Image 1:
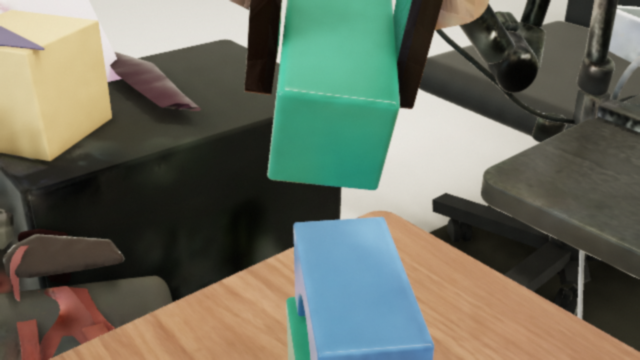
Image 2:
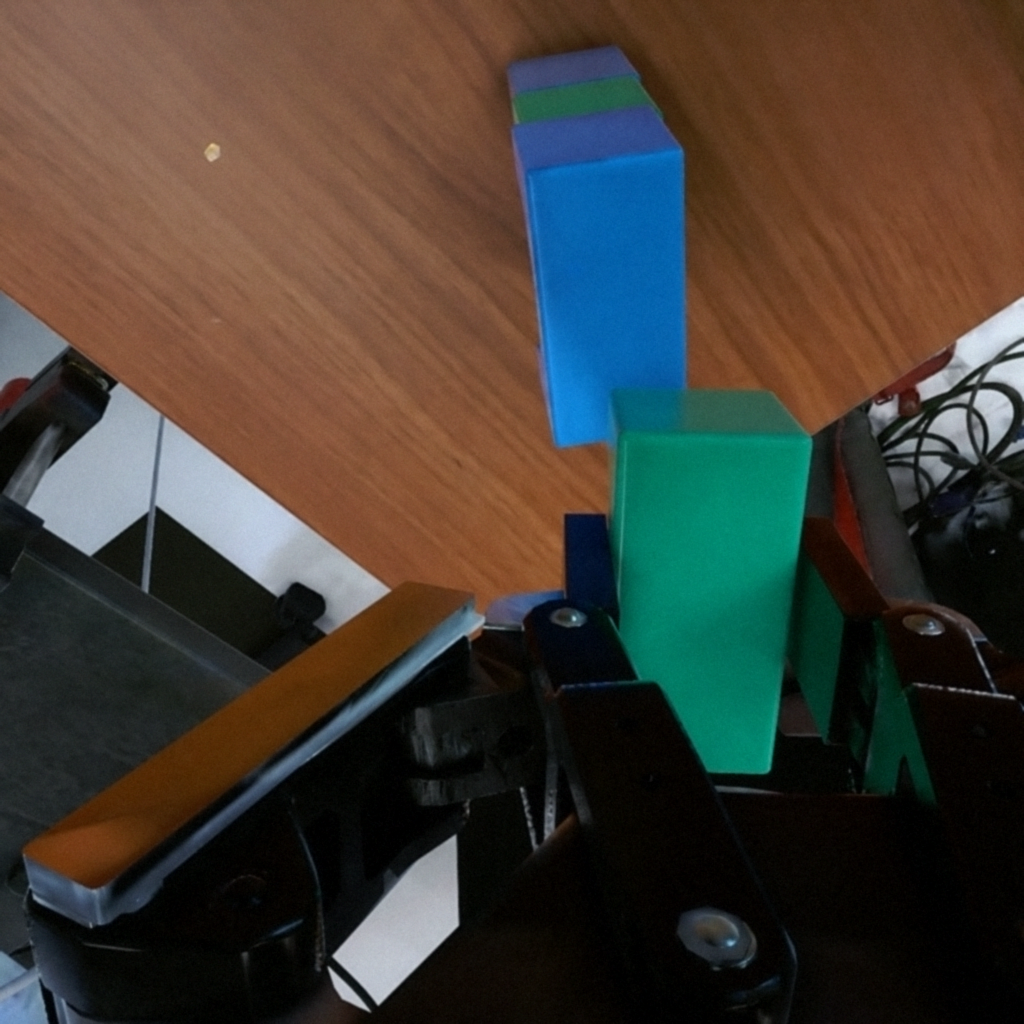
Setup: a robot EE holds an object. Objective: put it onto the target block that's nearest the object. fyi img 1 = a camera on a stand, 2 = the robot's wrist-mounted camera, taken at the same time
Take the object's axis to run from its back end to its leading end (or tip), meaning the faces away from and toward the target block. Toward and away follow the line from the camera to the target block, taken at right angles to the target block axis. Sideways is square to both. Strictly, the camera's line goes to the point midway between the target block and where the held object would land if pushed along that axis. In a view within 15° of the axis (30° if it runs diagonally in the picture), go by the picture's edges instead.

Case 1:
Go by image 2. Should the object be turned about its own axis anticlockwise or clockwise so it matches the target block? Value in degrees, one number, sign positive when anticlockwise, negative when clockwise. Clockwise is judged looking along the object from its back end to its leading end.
7.9

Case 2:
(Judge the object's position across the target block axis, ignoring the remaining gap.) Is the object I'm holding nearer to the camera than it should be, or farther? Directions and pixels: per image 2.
It's farther than it should be.

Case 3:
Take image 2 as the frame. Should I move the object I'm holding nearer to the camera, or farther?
I should move it nearer.

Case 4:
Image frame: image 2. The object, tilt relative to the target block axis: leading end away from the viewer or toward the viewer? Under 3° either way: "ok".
Away

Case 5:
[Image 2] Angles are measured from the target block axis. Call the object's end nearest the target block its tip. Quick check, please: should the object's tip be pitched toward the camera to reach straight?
Yes

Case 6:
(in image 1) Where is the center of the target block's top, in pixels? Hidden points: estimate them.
x=355, y=275

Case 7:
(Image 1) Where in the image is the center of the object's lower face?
x=325, y=112

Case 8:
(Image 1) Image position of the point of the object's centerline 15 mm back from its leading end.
x=332, y=70

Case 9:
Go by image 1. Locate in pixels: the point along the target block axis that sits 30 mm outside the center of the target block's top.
x=359, y=179

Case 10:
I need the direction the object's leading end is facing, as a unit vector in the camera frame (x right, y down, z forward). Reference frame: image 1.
[-0.12, 0.69, 0.71]

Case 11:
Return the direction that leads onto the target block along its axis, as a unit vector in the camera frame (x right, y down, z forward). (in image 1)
[-0.01, 0.88, 0.48]

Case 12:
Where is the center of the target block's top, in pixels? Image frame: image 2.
x=613, y=313

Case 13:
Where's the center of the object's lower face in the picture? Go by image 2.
x=678, y=544

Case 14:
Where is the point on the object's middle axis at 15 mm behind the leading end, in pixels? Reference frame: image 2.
x=689, y=578

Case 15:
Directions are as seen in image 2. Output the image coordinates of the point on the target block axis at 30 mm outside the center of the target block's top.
x=642, y=392

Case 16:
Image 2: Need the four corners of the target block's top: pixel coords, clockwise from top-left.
x=522, y=170, x=686, y=146, x=688, y=431, x=554, y=450

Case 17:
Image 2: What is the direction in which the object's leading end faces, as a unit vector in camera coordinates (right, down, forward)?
[0.04, -0.36, 0.93]

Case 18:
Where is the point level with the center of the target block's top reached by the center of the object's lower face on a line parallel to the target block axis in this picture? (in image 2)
x=643, y=438

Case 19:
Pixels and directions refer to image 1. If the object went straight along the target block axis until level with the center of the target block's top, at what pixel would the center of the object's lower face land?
x=324, y=218

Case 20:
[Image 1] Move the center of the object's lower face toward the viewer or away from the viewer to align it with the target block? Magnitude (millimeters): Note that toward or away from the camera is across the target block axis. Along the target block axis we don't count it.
29 mm toward

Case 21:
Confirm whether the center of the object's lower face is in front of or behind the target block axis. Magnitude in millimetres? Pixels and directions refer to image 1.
29 mm behind
